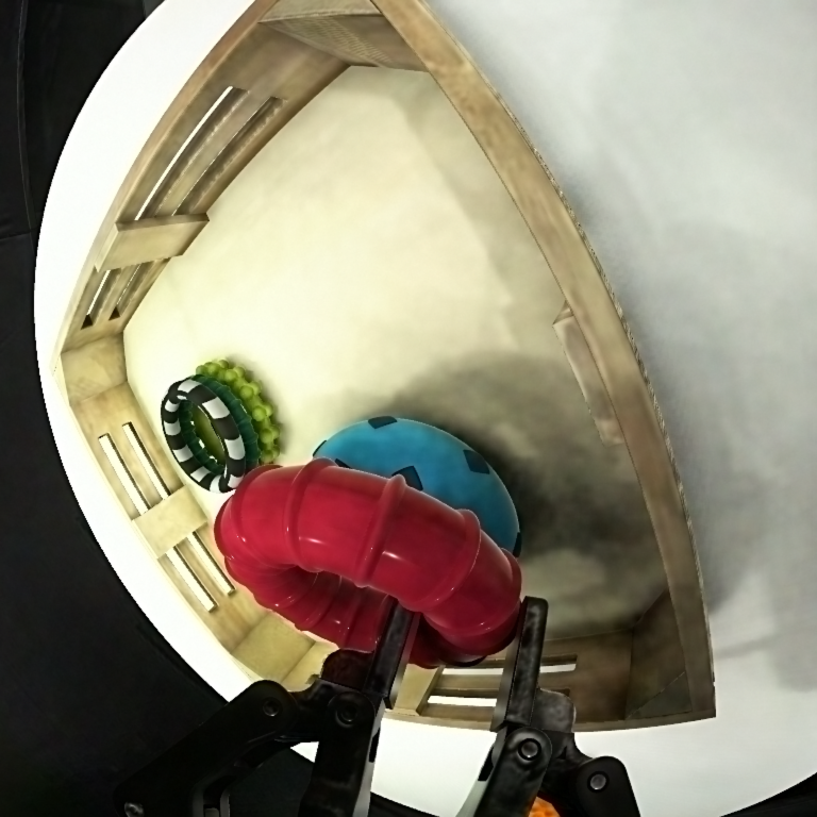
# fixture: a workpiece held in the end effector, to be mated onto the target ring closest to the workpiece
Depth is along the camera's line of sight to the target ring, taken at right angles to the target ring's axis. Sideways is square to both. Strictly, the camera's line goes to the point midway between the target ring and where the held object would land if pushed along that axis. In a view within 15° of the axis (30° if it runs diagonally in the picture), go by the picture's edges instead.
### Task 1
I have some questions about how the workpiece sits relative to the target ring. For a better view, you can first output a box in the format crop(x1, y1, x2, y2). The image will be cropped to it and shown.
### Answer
crop(230, 270, 740, 780)
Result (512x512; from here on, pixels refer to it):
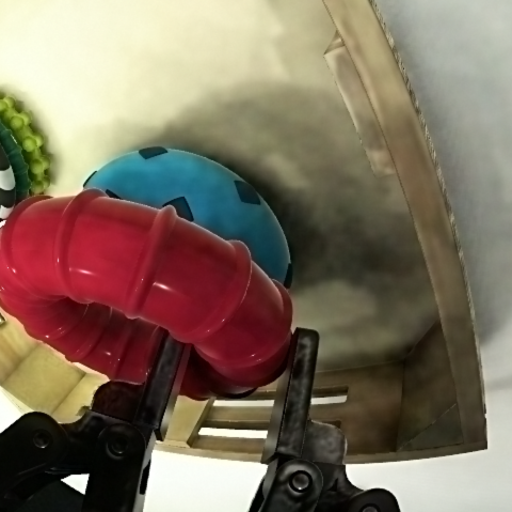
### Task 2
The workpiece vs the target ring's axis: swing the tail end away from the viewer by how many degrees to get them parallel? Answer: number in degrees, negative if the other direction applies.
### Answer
-11
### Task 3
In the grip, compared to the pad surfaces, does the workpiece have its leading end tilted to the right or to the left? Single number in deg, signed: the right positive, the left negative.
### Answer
0
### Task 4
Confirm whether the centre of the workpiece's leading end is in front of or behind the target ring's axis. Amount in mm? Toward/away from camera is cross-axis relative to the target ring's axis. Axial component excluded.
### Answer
23.8 mm in front
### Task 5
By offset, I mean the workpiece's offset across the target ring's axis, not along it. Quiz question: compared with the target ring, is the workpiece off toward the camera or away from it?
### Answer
Toward it
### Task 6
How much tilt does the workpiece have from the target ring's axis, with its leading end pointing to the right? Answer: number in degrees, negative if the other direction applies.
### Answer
-14
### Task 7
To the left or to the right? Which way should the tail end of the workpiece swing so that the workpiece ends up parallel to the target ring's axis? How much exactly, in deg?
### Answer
14° left
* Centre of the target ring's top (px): (159, 280)
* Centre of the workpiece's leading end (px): (148, 277)
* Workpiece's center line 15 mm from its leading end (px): (132, 317)
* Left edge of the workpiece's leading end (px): (30, 220)
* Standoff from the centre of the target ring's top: 21.5 mm
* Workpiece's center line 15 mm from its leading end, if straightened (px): (124, 308)
